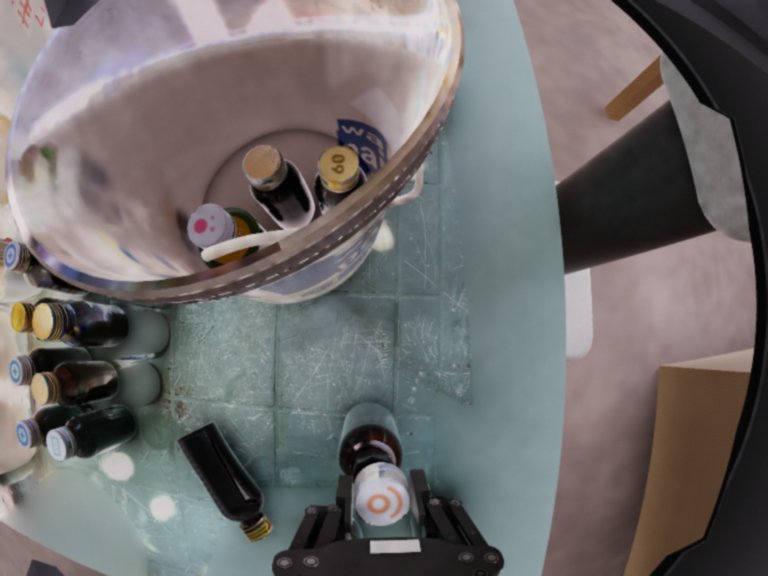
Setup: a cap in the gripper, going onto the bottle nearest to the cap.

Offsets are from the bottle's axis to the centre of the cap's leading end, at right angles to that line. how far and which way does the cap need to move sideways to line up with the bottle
3 mm left
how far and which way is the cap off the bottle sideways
3 mm right
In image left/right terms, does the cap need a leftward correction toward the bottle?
Yes
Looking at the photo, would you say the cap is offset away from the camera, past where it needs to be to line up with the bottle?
Yes
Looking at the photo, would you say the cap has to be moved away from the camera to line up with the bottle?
No
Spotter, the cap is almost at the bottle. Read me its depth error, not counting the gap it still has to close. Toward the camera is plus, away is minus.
-2 mm
